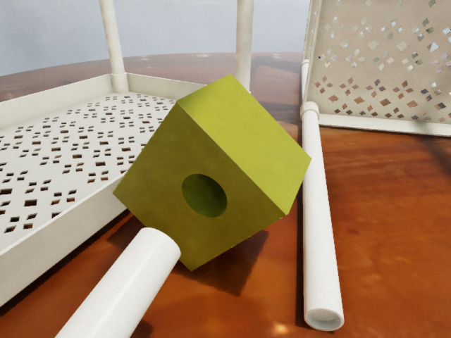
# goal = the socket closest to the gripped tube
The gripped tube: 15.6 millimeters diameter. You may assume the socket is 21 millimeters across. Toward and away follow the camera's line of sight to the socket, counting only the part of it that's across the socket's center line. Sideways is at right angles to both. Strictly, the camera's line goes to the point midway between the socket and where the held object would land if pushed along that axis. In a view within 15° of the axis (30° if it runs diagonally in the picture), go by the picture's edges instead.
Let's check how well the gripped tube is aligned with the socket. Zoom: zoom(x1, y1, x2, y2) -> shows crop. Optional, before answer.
zoom(30, 68, 300, 338)
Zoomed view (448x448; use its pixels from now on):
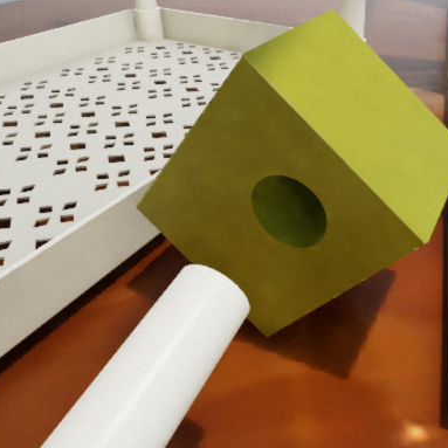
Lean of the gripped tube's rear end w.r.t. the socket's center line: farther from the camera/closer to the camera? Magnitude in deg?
Farther, 8°
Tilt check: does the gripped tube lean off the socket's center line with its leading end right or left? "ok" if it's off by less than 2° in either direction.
Left
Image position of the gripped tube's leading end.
[216, 290]
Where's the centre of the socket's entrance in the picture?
[288, 212]
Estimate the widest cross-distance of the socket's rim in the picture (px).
85 px
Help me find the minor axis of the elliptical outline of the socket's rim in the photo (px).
60 px
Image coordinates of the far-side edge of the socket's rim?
[269, 233]
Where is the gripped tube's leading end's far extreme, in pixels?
[204, 302]
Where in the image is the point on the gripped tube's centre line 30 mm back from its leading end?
[109, 442]
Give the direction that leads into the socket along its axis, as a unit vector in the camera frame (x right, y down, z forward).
[0.42, -0.46, 0.78]
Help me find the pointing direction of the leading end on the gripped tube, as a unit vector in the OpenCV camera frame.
[0.40, -0.61, 0.68]
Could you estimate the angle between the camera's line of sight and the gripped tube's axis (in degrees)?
66°
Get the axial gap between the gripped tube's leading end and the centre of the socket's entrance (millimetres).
29.1 mm
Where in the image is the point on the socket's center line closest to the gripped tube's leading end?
[217, 291]
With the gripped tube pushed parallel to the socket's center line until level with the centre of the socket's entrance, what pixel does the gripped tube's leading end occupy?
[286, 212]
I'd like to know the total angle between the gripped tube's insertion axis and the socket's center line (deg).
10°
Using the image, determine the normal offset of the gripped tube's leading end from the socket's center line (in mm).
0.4 mm
